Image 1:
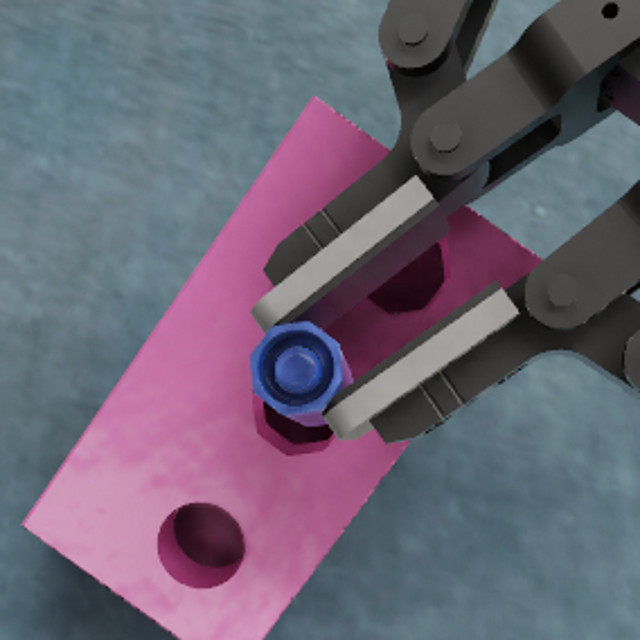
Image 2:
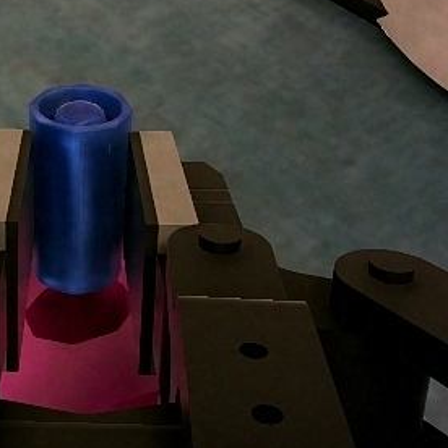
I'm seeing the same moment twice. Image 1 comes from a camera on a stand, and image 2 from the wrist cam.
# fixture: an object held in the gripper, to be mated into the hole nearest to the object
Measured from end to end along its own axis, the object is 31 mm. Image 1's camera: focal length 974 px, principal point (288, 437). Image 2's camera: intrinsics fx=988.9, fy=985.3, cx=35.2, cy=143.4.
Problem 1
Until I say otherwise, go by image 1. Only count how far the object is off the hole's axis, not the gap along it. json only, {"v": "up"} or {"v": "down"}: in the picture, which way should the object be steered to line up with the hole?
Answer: {"v": "down"}
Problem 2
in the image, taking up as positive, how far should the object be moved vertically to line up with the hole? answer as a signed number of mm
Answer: -5 mm
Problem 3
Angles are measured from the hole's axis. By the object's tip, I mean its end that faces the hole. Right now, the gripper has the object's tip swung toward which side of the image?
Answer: Right
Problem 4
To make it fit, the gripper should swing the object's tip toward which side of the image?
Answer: Left
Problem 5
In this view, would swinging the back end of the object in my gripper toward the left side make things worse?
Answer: Yes
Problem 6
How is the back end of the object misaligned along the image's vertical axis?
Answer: Tilted up
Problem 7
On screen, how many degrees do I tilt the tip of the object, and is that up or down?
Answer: 11°, up
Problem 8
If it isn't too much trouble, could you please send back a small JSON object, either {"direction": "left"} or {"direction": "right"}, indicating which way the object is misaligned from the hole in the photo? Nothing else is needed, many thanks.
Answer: {"direction": "right"}
